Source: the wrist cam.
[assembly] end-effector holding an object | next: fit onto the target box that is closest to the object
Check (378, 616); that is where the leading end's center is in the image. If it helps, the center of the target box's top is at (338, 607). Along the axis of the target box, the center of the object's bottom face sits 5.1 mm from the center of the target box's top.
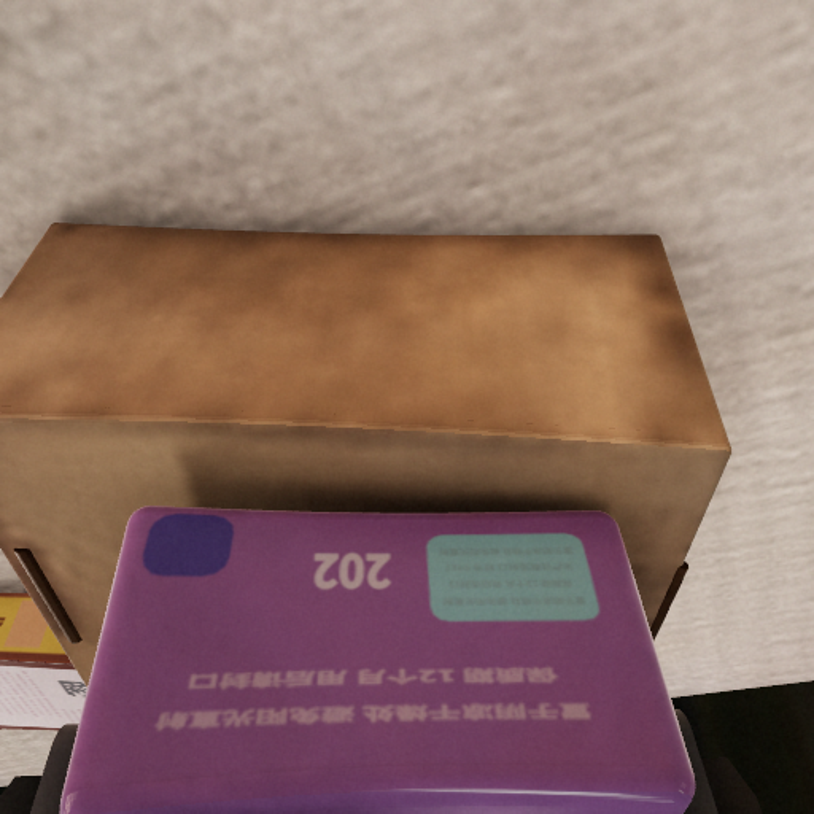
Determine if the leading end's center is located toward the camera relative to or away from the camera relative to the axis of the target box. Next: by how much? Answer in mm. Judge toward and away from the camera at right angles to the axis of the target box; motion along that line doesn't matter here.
7.4 mm toward
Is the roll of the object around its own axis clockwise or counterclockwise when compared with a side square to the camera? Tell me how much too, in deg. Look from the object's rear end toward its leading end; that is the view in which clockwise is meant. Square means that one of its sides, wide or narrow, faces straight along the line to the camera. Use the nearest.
1° counterclockwise
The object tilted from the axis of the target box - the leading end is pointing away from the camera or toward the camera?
away
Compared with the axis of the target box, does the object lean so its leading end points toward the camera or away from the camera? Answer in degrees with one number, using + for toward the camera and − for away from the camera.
-3
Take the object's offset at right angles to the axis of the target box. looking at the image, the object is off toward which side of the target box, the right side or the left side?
the right side
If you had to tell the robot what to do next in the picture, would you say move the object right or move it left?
I'd say move it left.
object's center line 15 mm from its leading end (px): (378, 702)
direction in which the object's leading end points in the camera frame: [-0.03, -0.67, 0.74]
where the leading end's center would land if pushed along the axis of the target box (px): (381, 589)
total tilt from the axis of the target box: 6°
